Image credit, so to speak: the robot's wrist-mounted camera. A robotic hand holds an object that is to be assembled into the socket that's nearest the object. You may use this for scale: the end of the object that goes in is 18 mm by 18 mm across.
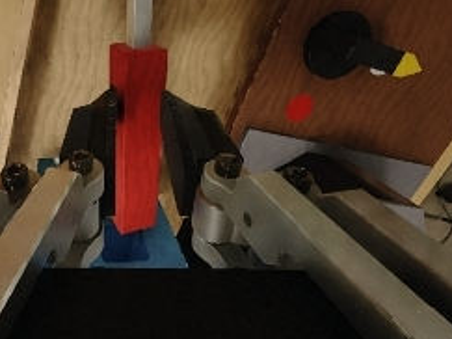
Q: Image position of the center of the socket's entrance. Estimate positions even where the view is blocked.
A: (122, 242)
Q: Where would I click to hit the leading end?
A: (131, 218)
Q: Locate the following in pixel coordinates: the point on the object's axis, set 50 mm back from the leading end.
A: (135, 122)
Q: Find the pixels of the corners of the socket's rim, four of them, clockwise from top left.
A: (96, 226), (139, 224), (150, 260), (102, 263)
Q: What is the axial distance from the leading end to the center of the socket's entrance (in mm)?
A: 6.6 mm
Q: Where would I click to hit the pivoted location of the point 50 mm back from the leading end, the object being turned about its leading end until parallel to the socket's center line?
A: (148, 123)
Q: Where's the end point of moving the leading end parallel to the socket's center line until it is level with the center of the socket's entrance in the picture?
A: (129, 229)
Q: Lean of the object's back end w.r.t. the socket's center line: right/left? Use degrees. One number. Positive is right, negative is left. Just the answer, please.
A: -6
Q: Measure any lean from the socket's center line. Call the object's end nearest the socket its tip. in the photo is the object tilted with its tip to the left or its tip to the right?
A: right
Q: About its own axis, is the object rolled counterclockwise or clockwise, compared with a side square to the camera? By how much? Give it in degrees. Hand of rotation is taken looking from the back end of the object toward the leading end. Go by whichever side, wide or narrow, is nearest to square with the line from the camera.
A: Counterclockwise, 24°
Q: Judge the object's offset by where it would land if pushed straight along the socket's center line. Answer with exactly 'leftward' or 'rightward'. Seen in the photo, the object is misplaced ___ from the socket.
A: rightward
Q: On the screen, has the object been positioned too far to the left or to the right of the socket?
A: It has been positioned too far to the right.
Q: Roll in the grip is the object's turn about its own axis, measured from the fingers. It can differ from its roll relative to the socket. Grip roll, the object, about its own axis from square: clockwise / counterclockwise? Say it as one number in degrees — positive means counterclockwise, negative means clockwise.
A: 21
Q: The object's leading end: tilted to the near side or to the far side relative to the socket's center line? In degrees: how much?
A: Far side, 1°
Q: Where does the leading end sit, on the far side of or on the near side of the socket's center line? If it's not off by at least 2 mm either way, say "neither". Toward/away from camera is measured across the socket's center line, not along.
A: Far side
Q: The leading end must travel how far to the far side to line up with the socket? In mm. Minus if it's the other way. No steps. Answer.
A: -8.8
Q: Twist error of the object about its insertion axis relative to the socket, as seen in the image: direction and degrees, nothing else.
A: counterclockwise 11°
